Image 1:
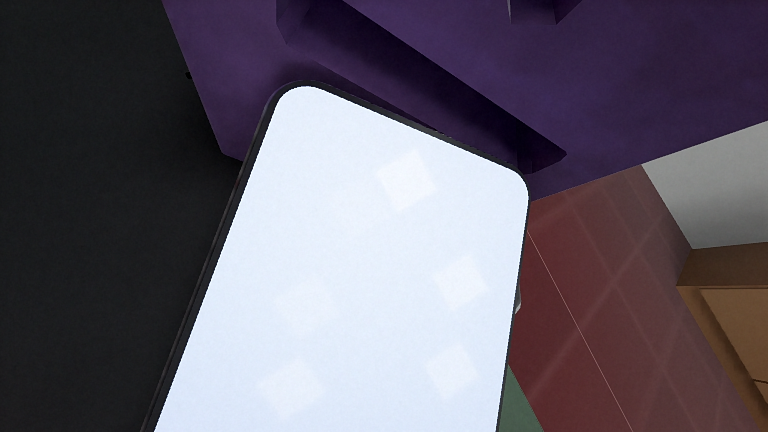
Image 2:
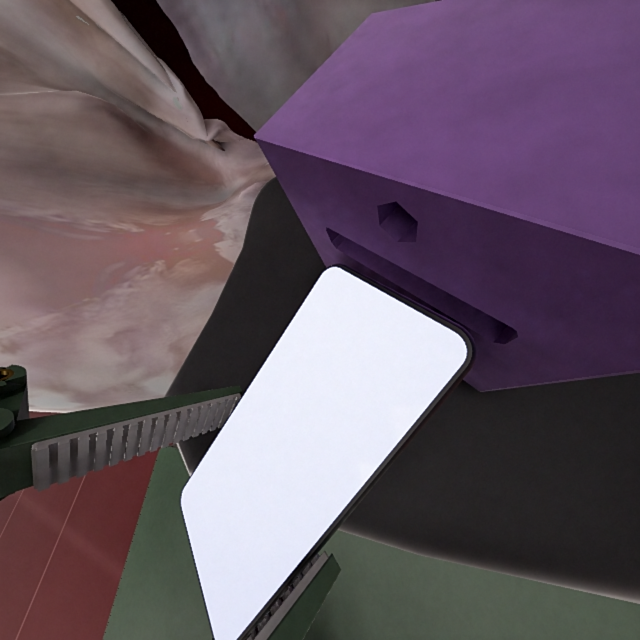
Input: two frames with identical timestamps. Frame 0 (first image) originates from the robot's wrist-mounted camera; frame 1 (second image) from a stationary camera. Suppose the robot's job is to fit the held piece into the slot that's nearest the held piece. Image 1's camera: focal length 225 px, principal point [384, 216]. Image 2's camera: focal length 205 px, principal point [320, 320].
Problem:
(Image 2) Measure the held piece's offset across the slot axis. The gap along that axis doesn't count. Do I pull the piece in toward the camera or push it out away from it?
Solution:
Pull it in toward the camera, 7 mm.

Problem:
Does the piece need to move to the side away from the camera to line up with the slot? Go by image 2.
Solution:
No

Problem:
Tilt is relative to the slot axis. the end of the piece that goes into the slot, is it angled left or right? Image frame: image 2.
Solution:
left

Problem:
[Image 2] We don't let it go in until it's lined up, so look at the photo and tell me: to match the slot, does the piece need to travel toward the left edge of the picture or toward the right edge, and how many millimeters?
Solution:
Toward the left edge, 3 mm

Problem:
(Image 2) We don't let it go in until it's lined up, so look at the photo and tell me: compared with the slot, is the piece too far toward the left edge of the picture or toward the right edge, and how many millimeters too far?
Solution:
Toward the right edge, 3 mm

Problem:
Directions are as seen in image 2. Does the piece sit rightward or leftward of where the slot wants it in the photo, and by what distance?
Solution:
Rightward, 3 mm

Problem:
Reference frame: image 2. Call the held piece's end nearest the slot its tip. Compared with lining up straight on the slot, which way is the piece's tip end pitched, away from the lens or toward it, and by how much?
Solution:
Toward the lens, 11°

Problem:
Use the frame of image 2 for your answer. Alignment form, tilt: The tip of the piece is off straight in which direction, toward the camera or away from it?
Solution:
The tip is off straight by 11° toward the camera.
